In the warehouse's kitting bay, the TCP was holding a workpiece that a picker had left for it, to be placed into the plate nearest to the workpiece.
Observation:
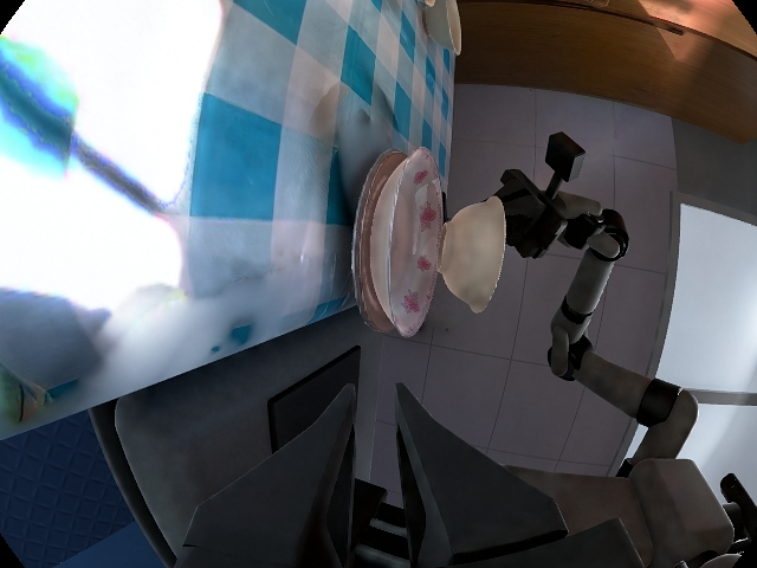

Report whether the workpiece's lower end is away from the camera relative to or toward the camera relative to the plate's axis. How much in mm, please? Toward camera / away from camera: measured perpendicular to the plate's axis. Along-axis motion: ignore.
Hard to tell from this view: probably between 3.0 mm away and 22.0 mm away. A closer look or another angle would help.
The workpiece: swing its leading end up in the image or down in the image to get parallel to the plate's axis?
Down
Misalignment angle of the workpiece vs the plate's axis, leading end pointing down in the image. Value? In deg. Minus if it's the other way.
-3
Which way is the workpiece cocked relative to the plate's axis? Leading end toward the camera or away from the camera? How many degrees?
Toward, 19°
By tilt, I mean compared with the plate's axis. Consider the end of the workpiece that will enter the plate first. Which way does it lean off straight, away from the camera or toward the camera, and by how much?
Toward the camera, 19°
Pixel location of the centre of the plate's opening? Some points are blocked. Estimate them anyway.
(423, 241)
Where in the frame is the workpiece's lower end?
(441, 247)
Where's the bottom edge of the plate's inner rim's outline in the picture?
(413, 330)
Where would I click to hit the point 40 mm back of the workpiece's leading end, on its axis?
(481, 253)
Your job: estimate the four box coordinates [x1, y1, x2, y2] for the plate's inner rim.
[389, 149, 442, 332]
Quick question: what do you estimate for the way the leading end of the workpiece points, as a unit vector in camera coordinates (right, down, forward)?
[-0.99, -0.15, 0.05]
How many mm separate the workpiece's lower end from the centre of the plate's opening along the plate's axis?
16.6 mm
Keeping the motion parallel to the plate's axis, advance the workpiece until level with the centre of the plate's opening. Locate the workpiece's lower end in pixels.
(425, 245)
